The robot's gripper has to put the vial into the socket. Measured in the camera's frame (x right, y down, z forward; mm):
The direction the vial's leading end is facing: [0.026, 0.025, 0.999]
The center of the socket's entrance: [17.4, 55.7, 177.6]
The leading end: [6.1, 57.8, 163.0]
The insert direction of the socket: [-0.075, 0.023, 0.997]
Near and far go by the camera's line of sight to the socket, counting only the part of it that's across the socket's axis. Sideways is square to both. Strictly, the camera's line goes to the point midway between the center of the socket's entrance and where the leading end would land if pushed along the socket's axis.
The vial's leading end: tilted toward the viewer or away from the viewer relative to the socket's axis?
away
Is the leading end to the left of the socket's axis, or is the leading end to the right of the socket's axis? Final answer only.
left
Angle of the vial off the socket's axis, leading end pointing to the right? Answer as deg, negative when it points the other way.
+5
